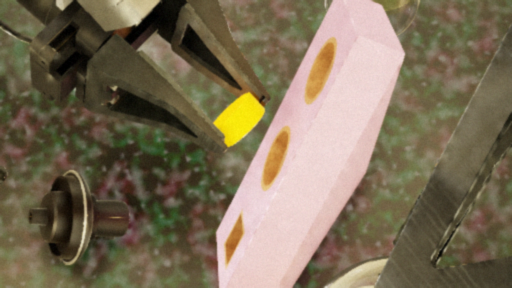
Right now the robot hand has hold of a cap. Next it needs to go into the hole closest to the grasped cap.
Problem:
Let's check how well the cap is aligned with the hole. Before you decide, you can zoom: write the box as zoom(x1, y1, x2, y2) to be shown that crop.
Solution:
zoom(180, 50, 340, 210)
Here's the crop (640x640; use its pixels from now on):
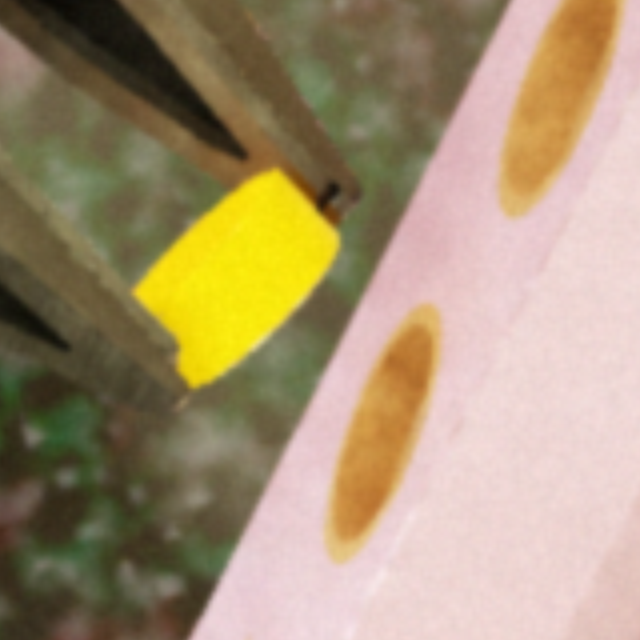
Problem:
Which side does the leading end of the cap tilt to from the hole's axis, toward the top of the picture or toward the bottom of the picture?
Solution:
down
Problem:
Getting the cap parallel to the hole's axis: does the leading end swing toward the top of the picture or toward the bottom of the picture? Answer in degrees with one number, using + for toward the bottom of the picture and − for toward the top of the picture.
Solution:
-25
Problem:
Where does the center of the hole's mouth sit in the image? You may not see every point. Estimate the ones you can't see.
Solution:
(382, 432)
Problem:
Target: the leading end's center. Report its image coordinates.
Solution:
(263, 315)
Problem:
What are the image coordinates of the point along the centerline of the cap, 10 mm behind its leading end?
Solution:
(210, 261)
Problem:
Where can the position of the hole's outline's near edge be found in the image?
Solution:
(411, 444)
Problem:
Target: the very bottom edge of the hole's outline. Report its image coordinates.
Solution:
(341, 542)
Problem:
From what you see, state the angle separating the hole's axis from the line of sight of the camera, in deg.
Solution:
75
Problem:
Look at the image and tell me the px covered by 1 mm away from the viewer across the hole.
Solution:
2.0
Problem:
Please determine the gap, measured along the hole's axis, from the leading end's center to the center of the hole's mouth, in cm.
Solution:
2.0
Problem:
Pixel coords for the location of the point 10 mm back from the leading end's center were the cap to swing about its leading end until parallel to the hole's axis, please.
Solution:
(193, 289)
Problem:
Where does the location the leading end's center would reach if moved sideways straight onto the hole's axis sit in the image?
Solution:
(241, 380)
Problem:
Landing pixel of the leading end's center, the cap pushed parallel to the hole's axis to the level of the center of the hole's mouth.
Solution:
(403, 368)
